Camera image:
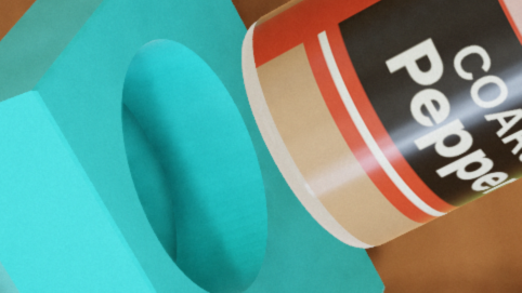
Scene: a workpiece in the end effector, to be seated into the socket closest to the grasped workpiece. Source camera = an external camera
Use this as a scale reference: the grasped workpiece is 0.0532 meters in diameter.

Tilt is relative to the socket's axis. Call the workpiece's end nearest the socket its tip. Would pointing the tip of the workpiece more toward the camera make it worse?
Yes

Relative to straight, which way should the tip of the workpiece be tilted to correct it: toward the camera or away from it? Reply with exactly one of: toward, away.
away

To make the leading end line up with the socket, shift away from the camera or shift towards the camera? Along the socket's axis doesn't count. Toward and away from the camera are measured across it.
Towards

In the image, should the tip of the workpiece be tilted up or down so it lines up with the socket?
up
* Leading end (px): (304, 138)
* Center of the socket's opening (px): (198, 166)
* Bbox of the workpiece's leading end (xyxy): [236, 31, 368, 250]
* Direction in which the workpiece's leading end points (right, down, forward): [-0.81, 0.45, 0.37]
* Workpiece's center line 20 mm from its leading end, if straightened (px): (390, 110)
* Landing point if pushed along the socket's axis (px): (204, 171)
